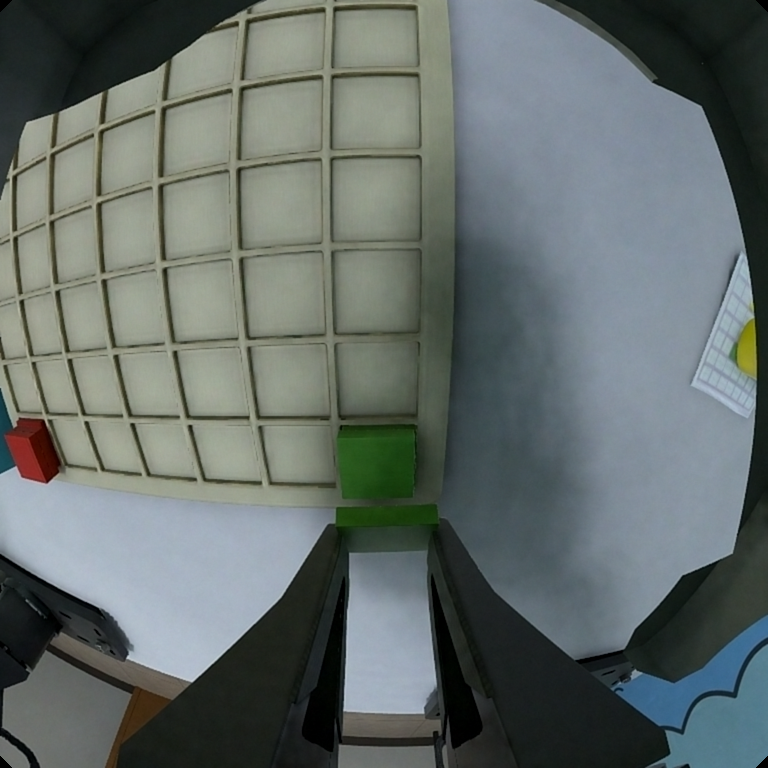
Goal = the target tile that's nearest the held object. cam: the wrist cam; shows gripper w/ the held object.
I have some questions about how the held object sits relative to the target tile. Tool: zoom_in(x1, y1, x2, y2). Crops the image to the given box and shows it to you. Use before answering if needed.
zoom_in(280, 350, 520, 590)
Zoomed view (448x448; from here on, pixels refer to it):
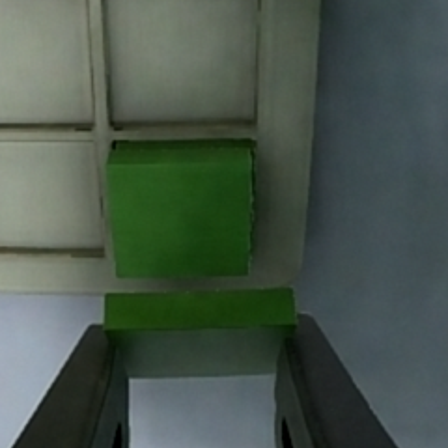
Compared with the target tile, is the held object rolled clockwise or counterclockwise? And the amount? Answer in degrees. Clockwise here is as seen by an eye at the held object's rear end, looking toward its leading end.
0.1° clockwise
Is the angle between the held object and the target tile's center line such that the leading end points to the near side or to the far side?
Near side
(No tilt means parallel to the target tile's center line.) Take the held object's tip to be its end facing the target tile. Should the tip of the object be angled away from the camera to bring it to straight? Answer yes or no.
yes
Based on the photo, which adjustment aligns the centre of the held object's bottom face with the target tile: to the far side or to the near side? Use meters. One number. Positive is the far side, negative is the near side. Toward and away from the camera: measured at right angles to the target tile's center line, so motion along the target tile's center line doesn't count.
0.000
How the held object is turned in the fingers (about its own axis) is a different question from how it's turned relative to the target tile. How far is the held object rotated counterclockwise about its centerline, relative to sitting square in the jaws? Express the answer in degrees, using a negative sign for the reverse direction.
-0.4
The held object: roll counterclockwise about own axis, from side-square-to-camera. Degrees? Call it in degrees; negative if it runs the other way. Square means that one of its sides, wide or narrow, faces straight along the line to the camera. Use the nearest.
-0.6
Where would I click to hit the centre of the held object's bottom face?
[199, 322]
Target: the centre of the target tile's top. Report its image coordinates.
[180, 224]
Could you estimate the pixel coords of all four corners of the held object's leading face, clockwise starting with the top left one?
[103, 292], [294, 286], [276, 343], [122, 348]
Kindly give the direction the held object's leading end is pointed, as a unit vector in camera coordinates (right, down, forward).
[-0.03, -0.75, 0.66]
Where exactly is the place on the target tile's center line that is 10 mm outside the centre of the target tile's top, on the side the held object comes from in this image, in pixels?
[180, 258]
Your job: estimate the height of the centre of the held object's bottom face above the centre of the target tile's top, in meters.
0.026
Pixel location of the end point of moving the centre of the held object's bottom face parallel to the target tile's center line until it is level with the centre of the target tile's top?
[196, 224]
